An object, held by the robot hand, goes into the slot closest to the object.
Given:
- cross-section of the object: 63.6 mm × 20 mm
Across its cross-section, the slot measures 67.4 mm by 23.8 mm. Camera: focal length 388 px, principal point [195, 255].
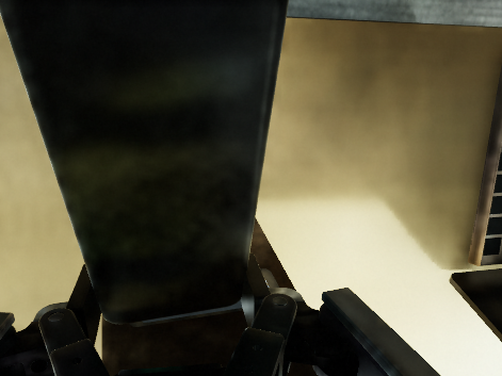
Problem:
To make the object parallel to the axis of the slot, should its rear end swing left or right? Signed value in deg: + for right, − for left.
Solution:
-1
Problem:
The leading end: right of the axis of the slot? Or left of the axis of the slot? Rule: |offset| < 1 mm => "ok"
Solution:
left
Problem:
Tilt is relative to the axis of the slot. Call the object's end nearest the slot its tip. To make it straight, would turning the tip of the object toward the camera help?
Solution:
Yes
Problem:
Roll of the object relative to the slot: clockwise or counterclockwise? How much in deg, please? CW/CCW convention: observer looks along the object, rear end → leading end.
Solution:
clockwise, 1 degree
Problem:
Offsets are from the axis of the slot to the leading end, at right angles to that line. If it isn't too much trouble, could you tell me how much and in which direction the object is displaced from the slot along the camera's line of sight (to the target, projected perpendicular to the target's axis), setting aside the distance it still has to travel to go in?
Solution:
8.6 mm toward the camera
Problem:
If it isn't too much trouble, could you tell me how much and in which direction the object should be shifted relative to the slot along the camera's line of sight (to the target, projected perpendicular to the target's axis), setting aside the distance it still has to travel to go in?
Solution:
8.6 mm away from the camera
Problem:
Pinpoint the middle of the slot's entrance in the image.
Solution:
[204, 295]
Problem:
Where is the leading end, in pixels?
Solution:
[171, 299]
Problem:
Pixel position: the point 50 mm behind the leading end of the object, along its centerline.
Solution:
[165, 229]
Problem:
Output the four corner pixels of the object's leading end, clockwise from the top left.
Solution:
[112, 292], [223, 275], [232, 308], [115, 327]
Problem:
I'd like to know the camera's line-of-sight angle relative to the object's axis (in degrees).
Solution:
31 degrees
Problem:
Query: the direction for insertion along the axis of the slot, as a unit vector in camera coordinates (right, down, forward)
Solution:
[0.02, 0.77, 0.63]
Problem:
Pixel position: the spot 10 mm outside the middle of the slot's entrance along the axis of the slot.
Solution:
[204, 280]
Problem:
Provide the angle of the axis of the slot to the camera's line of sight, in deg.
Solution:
45 degrees
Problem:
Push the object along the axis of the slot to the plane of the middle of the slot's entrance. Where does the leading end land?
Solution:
[172, 309]
